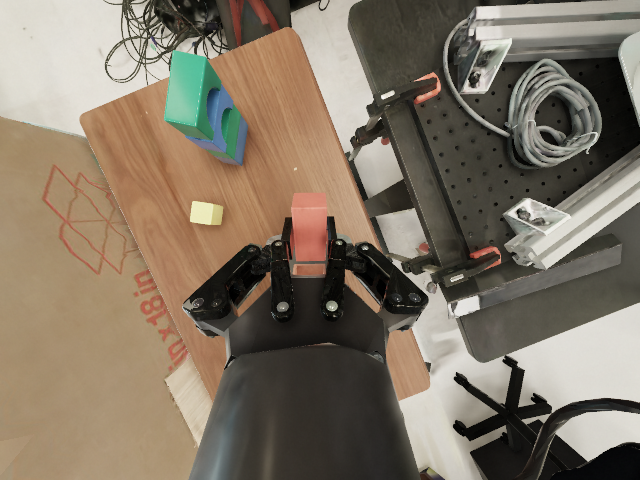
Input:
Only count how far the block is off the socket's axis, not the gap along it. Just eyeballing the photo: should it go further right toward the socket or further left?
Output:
It should go further left.
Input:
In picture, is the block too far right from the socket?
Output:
Yes
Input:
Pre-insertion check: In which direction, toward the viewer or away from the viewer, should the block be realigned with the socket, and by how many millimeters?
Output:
Toward the viewer, 10.6 mm
